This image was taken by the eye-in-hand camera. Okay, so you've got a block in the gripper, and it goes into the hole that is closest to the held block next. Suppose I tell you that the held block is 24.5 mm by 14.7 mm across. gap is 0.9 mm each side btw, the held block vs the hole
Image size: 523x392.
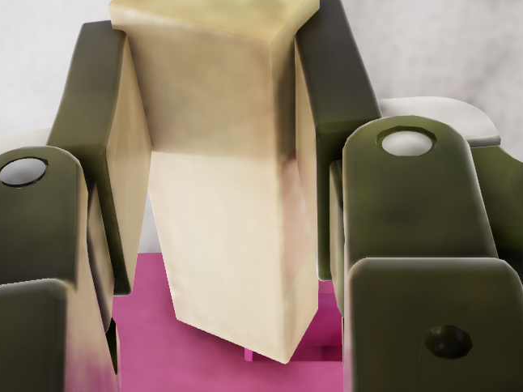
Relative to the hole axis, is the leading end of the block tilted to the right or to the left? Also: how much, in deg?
0.3° left
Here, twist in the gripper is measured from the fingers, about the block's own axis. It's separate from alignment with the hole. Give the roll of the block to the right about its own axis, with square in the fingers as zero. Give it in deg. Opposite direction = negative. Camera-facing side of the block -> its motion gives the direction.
-29.8
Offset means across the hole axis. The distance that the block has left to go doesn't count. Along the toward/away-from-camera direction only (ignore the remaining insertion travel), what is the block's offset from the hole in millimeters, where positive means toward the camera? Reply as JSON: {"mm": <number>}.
{"mm": 0.8}
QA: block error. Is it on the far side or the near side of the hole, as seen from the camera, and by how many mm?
Near side, 0.8 mm
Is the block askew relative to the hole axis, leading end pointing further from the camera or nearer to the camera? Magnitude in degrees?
0.8° nearer
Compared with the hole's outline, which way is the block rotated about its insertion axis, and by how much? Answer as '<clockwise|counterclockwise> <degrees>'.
clockwise 25.5
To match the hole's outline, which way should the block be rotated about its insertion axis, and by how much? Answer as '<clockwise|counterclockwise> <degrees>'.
counterclockwise 25.5
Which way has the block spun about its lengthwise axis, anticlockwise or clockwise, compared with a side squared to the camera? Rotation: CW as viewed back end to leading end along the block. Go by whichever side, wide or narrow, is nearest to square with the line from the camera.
Clockwise
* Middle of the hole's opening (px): (310, 326)
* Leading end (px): (246, 314)
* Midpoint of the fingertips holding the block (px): (218, 74)
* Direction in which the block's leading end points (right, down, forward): [0.14, 0.64, 0.75]
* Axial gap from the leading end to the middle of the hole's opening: 6.7 mm
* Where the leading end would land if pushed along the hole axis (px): (248, 332)
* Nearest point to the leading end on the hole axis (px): (309, 307)
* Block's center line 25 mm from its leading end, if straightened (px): (237, 234)
